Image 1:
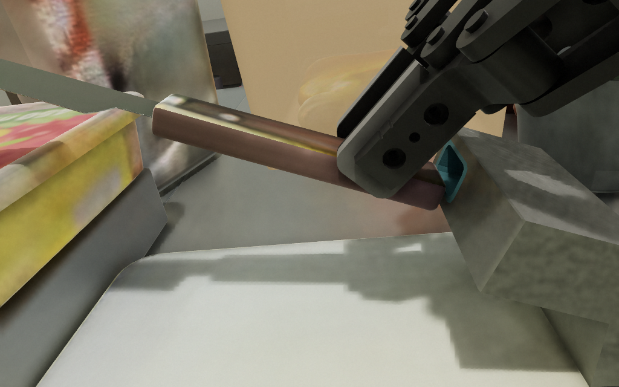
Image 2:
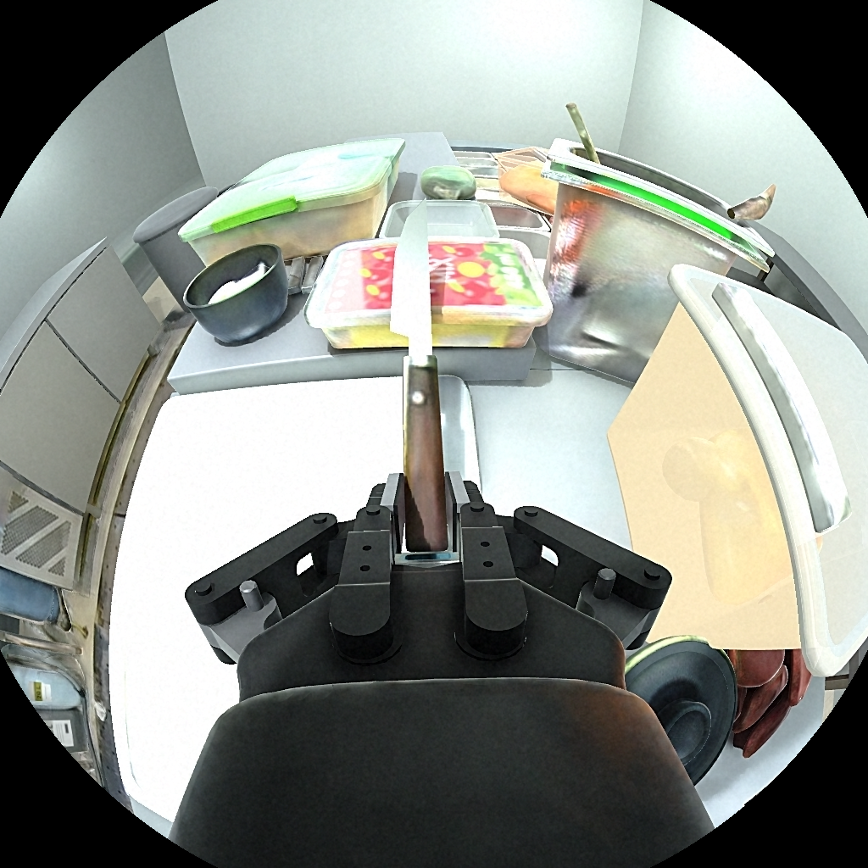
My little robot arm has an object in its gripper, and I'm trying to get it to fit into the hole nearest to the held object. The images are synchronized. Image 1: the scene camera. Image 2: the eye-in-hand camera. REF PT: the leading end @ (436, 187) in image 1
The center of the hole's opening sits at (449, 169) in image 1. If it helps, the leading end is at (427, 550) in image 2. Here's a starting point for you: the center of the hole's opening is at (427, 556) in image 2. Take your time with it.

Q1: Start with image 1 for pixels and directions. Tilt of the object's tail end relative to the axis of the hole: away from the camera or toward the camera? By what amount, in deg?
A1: 0°
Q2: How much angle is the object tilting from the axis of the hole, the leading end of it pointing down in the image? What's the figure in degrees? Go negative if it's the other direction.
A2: 0
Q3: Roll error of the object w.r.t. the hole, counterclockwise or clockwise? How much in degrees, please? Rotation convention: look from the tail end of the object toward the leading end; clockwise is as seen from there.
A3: 0°
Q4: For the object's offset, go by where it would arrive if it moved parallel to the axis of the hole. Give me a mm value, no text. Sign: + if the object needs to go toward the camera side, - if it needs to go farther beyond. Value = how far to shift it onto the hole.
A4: 2.5
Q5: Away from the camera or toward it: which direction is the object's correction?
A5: Toward the camera.
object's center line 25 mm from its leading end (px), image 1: (368, 168)
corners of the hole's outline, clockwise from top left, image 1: (448, 142), (465, 167), (449, 199), (435, 170)
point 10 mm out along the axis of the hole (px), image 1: (421, 162)
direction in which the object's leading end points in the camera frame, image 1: [0.96, 0.25, 0.08]
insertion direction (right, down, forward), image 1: [0.97, 0.25, 0.08]
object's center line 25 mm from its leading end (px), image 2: (425, 500)
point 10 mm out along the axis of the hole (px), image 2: (426, 536)
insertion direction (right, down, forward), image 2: [0.04, 0.99, -0.14]
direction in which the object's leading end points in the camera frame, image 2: [0.04, 0.99, -0.13]
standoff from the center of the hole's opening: 1.4 mm
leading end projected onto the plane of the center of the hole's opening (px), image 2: (427, 553)
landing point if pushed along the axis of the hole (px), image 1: (440, 188)
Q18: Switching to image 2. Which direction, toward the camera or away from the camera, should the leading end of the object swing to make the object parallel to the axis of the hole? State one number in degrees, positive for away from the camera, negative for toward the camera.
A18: 0
